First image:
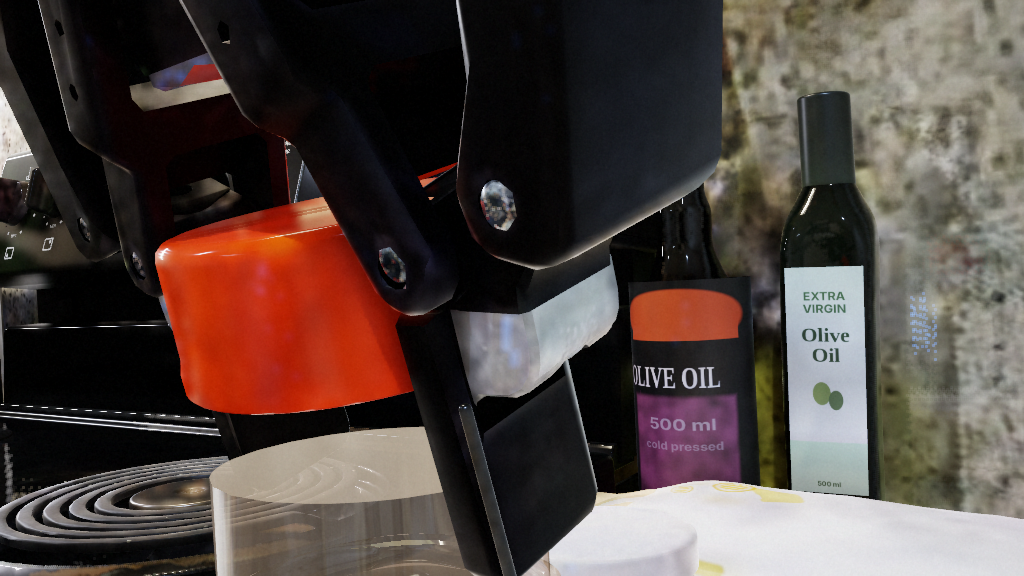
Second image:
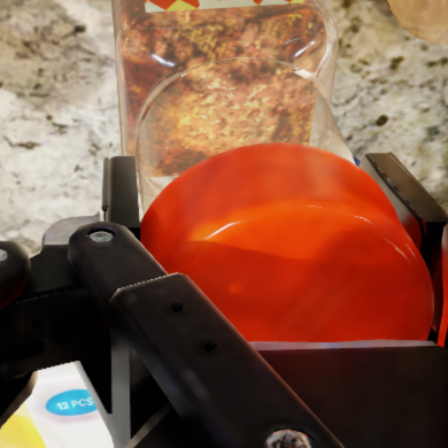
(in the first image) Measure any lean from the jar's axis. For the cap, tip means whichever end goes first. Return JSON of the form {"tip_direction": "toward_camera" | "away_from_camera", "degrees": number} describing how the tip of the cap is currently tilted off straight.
{"tip_direction": "away_from_camera", "degrees": 10.8}

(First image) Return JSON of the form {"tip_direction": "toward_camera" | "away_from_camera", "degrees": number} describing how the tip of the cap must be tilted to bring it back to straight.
{"tip_direction": "toward_camera", "degrees": 10.8}

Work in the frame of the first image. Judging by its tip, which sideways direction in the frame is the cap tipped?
Right

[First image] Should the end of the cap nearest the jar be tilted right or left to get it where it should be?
left
